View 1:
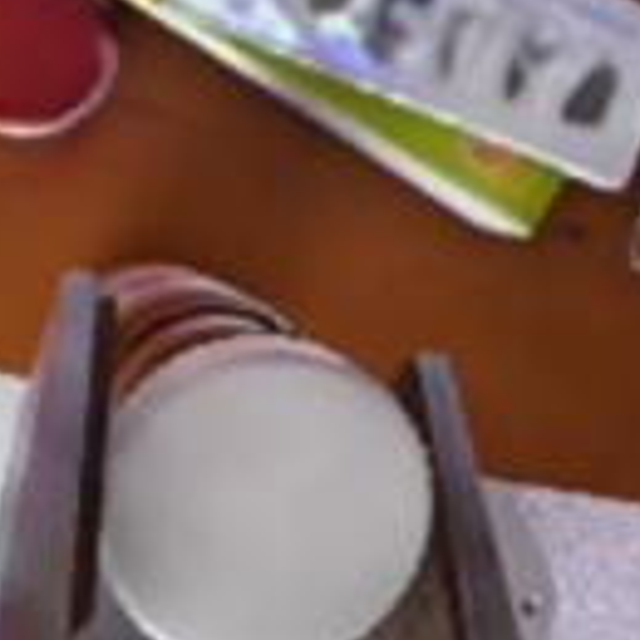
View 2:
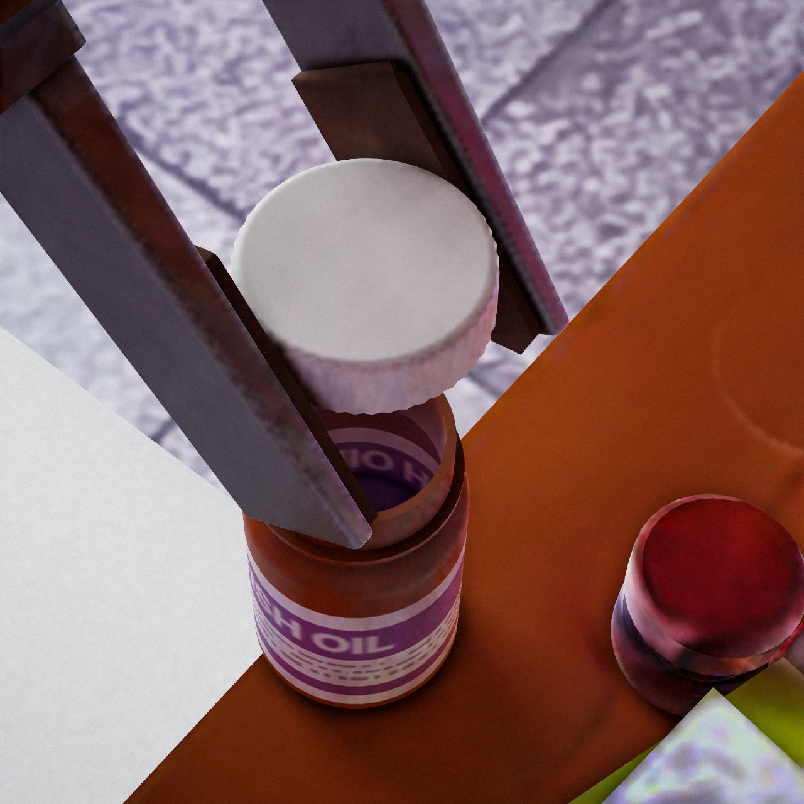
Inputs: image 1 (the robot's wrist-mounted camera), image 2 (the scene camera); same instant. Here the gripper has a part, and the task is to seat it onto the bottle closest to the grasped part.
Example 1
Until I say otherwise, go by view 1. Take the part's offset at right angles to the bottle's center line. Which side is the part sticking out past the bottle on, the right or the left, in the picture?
left
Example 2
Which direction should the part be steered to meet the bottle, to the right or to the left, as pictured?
It should be steered to the right.
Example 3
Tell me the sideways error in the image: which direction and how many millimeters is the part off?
Left, 4 mm
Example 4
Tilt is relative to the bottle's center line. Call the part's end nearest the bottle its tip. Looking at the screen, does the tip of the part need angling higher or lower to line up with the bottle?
Lower
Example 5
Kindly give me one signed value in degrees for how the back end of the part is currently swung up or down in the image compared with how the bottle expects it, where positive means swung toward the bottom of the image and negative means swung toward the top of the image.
+2°
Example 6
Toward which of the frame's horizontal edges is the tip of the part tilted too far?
Toward the top edge
